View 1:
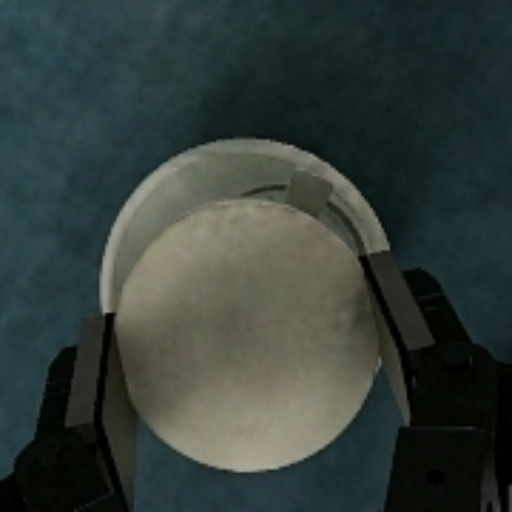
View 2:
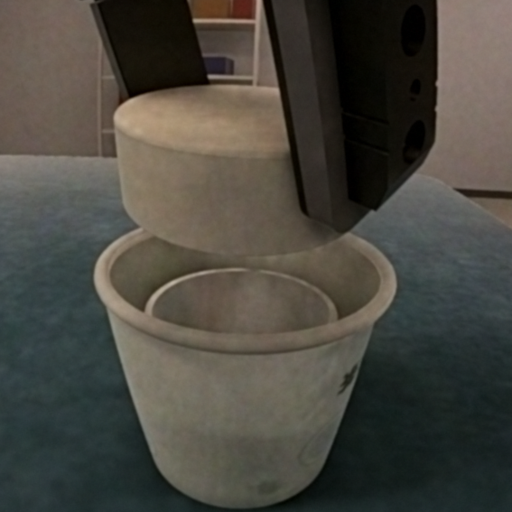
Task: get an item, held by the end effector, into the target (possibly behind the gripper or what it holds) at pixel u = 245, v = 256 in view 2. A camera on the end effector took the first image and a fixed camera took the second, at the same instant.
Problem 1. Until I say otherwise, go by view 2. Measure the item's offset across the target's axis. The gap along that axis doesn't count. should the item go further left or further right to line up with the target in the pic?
further right
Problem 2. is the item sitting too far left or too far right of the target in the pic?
too far left
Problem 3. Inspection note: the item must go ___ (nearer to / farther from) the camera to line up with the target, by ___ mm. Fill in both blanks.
Farther from, 4.5 mm
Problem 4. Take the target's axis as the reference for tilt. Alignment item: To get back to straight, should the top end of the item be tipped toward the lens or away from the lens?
The top end should be tipped 10° away from the lens.
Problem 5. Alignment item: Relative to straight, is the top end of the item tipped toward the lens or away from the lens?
The top end is tipped 10° toward the lens.
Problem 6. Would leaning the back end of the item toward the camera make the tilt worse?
Yes
